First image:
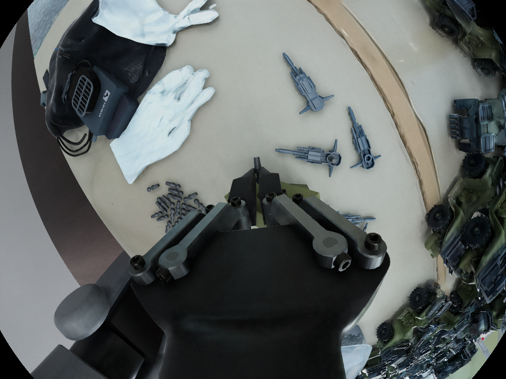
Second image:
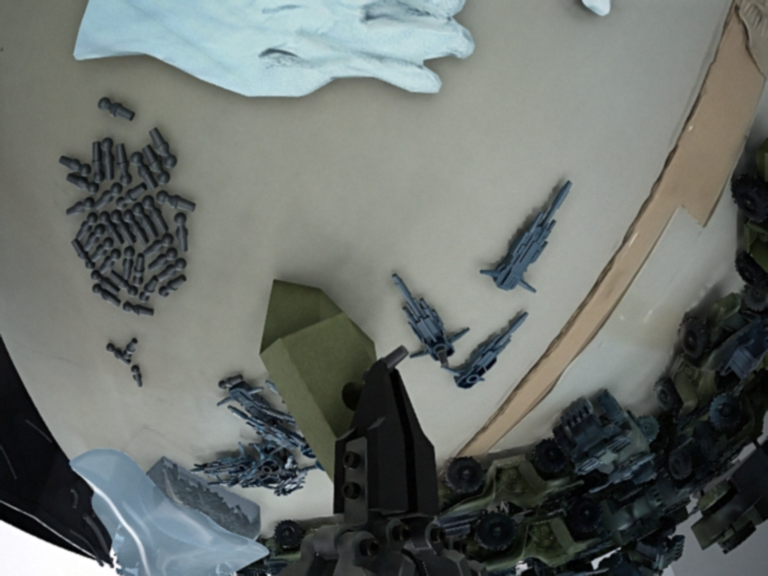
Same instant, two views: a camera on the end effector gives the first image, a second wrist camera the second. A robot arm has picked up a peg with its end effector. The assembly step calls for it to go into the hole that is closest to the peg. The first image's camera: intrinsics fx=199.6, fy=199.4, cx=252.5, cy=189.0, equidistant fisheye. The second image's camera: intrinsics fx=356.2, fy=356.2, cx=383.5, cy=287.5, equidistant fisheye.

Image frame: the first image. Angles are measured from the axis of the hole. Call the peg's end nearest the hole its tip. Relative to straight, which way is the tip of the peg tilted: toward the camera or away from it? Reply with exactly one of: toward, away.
toward

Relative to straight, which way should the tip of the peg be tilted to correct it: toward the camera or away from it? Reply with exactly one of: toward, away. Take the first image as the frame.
away

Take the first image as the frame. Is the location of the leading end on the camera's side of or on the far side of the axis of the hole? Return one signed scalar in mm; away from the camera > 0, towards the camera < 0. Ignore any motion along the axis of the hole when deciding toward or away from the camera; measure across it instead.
4.1

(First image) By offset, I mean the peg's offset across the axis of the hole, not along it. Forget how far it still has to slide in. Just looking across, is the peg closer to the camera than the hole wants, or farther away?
farther away

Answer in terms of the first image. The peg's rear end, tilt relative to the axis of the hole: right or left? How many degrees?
Right, 12°
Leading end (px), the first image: (260, 184)
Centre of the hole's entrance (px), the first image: (264, 193)
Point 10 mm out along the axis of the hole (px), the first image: (261, 184)
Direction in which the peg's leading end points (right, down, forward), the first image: [0.15, 0.96, 0.22]
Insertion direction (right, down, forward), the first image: [0.32, 0.76, 0.57]
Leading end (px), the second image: (364, 382)
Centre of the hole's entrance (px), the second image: (354, 396)
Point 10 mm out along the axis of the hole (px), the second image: (368, 390)
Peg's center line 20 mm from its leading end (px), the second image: (399, 354)
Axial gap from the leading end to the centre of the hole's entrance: 7.5 mm
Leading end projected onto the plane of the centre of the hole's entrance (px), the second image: (354, 387)
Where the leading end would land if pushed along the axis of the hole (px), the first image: (263, 191)
